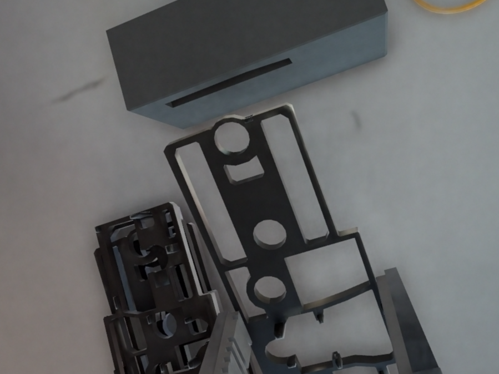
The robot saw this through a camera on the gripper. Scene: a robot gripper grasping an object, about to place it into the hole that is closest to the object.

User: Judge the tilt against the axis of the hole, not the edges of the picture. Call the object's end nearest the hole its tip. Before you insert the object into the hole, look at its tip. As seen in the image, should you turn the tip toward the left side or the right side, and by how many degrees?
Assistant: The right side, 5 degrees
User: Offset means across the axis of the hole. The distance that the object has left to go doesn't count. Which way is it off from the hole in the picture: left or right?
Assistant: Left
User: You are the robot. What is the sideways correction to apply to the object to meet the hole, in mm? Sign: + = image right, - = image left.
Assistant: +4.4 mm
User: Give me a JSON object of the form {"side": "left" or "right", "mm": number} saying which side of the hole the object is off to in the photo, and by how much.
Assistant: {"side": "left", "mm": 4.4}
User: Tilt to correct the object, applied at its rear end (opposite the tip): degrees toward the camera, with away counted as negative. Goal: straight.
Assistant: 23°
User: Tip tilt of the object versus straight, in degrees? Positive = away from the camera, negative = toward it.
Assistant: -23°
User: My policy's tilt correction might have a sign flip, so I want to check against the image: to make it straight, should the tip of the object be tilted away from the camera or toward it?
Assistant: The tip should be tilted away from the camera.
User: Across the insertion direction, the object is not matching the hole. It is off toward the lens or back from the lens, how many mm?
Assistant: Toward the lens, 17.0 mm.
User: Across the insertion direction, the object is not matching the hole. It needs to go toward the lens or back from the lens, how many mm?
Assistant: Back from the lens, 17.0 mm.
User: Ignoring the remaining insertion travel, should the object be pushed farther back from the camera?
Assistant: Yes.
